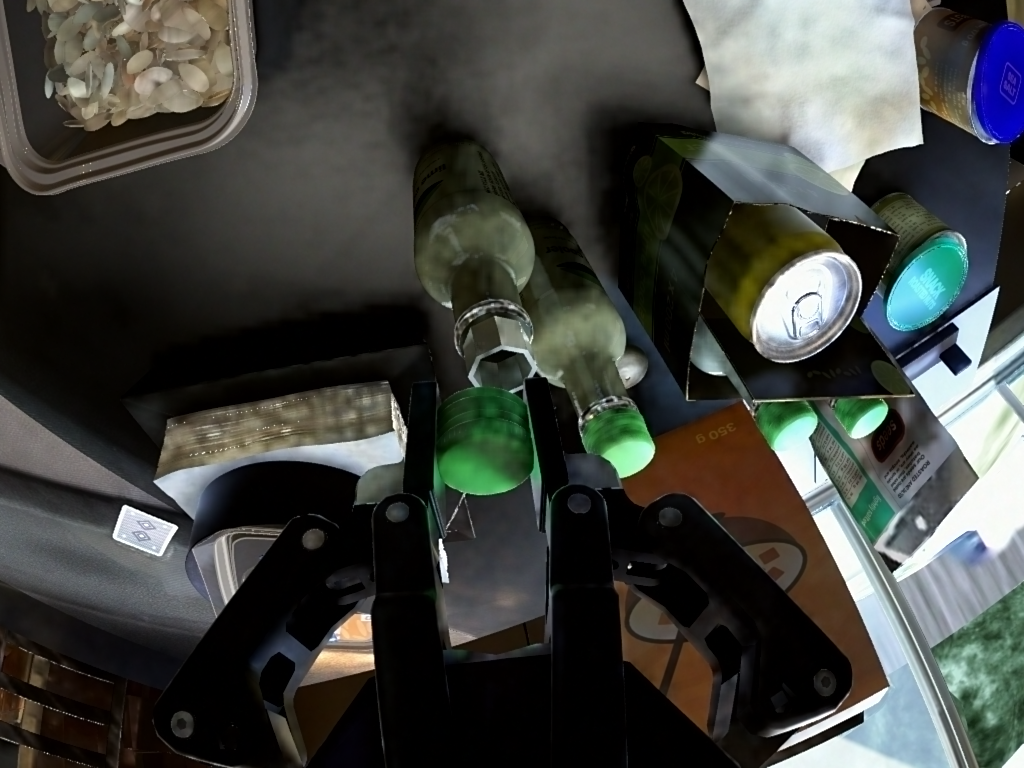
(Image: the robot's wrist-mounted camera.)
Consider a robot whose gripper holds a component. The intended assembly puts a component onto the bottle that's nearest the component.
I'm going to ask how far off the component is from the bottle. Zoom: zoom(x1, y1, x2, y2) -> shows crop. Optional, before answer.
zoom(340, 270, 580, 510)
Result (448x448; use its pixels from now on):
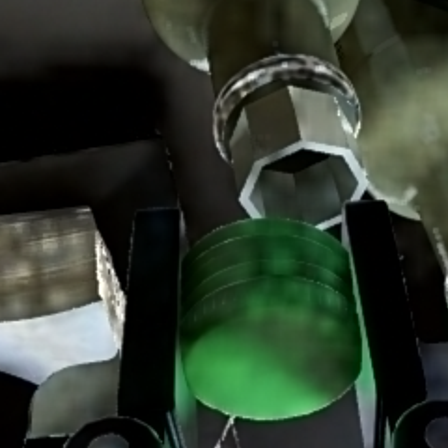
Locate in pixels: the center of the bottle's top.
[304, 190]
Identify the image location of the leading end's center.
[266, 275]
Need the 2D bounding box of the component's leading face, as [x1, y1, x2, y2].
[177, 210, 354, 332]
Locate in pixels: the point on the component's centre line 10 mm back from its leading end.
[268, 328]
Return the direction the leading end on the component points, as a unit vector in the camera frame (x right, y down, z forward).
[-0.08, -0.68, 0.73]
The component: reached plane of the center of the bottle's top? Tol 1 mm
No
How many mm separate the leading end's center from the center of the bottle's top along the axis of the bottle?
17.0 mm
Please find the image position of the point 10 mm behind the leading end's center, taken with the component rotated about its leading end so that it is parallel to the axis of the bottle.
[276, 328]
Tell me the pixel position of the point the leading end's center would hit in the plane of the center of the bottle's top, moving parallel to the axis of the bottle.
[251, 195]
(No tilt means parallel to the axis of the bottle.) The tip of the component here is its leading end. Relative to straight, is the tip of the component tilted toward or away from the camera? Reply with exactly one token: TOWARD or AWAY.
AWAY
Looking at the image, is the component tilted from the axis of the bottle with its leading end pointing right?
Yes
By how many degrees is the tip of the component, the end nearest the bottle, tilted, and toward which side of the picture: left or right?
5° to the right
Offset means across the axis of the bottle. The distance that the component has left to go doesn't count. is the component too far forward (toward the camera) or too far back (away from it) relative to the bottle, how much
too far forward, 1.3 mm
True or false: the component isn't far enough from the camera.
True
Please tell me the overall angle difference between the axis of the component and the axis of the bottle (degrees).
6
